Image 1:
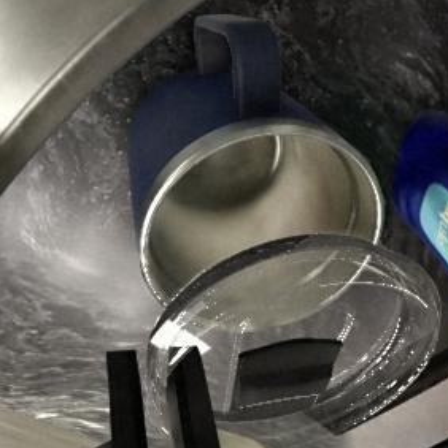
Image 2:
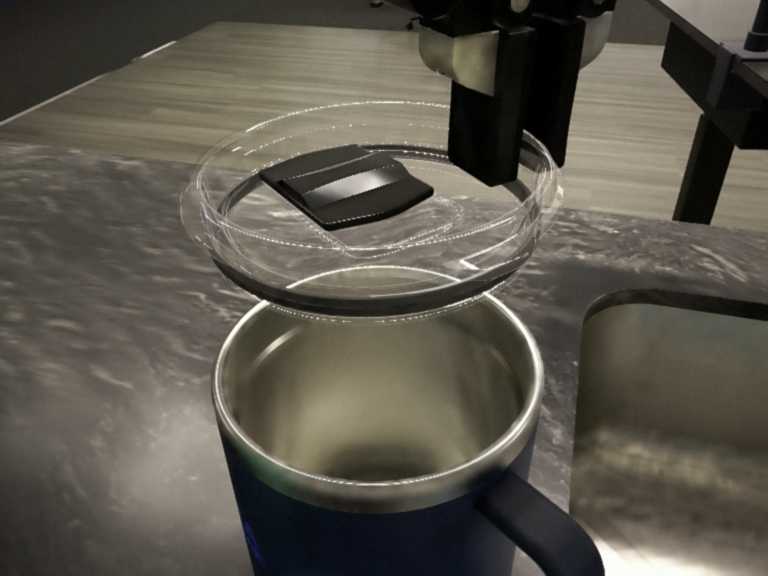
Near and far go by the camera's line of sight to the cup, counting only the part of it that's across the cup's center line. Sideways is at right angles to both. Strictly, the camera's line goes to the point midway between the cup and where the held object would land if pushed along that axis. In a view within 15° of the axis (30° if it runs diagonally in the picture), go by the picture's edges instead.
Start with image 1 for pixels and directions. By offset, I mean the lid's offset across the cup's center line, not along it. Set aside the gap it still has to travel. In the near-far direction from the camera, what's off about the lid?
It's too far from the camera.

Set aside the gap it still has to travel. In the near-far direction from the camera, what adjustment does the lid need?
Move it nearer the camera.

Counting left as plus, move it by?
-8.0 mm

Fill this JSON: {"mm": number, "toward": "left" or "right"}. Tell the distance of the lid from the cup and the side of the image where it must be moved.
{"mm": 8.0, "toward": "right"}

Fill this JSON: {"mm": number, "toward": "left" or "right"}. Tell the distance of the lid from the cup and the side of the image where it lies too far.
{"mm": 8.0, "toward": "left"}
